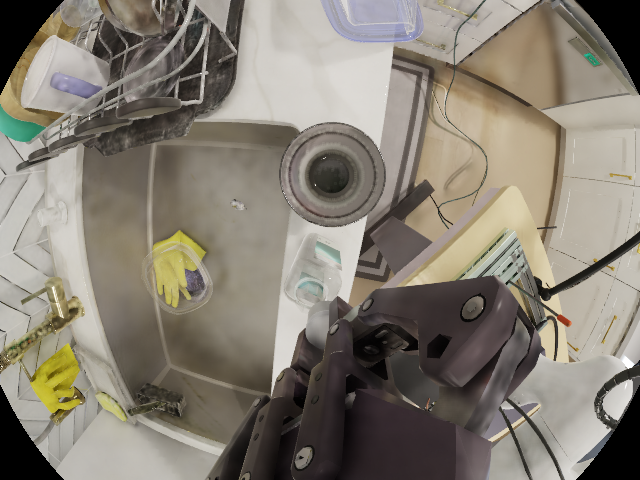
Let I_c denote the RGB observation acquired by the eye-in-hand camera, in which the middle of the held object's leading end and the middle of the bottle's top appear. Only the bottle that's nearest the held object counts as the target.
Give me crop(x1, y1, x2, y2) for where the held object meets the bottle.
crop(270, 250, 390, 370)
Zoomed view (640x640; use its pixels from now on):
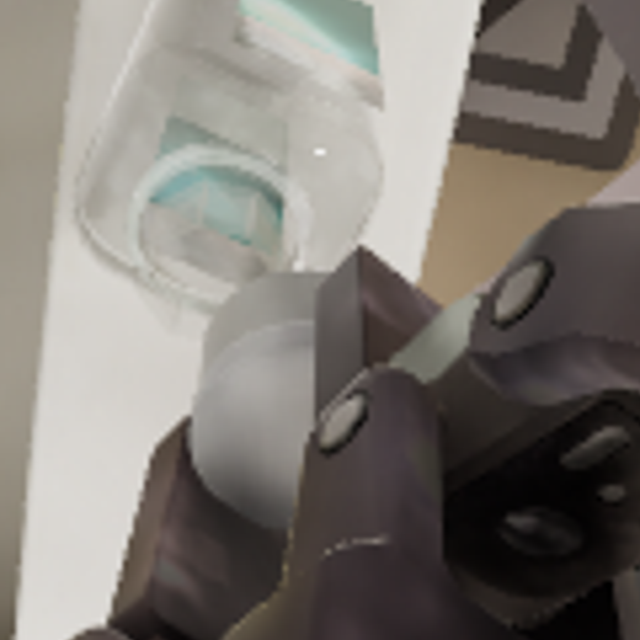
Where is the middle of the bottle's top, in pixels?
[210, 283]
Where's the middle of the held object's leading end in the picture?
[302, 358]
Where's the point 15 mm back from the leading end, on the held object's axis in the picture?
[302, 425]
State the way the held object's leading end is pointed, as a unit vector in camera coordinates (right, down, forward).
[0.02, -0.18, 0.98]
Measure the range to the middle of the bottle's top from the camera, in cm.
15.6 cm
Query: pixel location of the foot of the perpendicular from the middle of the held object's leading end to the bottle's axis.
[204, 321]
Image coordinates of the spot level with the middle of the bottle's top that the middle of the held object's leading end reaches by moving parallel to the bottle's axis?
[303, 318]
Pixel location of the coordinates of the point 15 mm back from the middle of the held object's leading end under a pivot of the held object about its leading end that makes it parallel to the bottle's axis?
[299, 434]
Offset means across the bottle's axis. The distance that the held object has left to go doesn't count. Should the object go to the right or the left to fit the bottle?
It should go to the left.
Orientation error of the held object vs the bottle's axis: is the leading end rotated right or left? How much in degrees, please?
left, 1 degree
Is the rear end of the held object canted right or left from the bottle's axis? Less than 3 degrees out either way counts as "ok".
ok
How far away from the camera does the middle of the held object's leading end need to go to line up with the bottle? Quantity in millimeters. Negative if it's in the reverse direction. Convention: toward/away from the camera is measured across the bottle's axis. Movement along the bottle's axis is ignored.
-4
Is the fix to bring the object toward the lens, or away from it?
Toward the lens, 4 mm.
